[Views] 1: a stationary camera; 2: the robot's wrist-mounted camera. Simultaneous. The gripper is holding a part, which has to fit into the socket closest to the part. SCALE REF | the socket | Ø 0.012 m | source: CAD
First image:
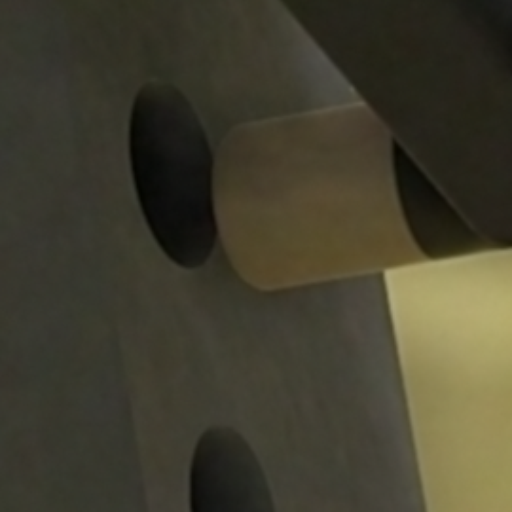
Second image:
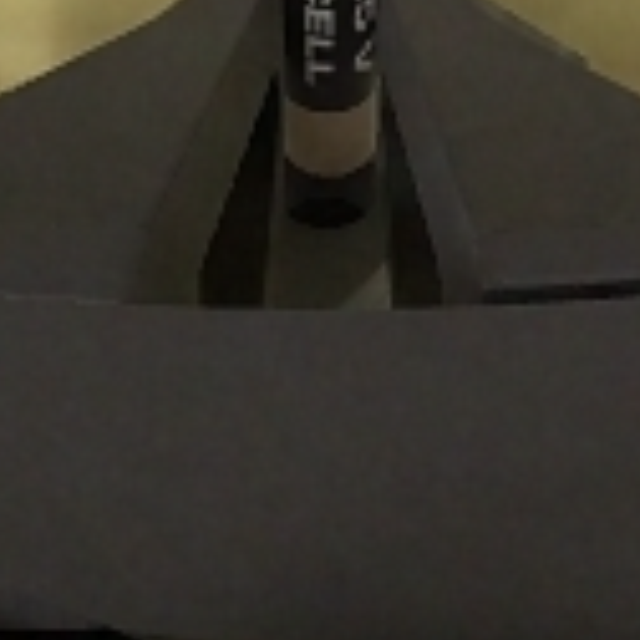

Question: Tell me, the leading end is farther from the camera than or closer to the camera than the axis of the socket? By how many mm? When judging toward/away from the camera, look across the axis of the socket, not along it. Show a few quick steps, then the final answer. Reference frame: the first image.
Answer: The first image: leading end at [244, 208], socket at [174, 173]
The second image: leading end at [328, 141], socket at [326, 183]
Let g be the gap along the axis, d the offset away from the first image's camera, and s the offset downward in the first image
s ≈ 3.0 mm
In the first image it looks 3.7 mm out along the axis: 0.9 g + 0.43 d = 3.7
In the second image it looks 0.3 mm across the axis (right is positive): -0.8 d + 0.6 s = 0.3
Solving: g = 3.2 mm, d = 1.9 mm
So: 1.9 mm farther

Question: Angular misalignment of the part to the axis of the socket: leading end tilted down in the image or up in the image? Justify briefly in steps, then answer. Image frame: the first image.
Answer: Leading end at [244, 208]
10 mm back along its center line: [392, 182]
If it were straight, that would be at [389, 177]
The difference has a component of 6.4 px down in the image
At about 16.35 px/mm, that's 6.4 / 16.35 = 0.4 mm
Its back end leans asin(0.4 / 10) = 2° that way, so its leading end points up in the image
So: up
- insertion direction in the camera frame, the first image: [-0.91, 0.23, 0.36]
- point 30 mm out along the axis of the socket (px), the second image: [326, 21]
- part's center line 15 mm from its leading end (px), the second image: [328, 57]
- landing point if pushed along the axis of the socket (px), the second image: [328, 157]
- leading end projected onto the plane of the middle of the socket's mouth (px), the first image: [197, 219]
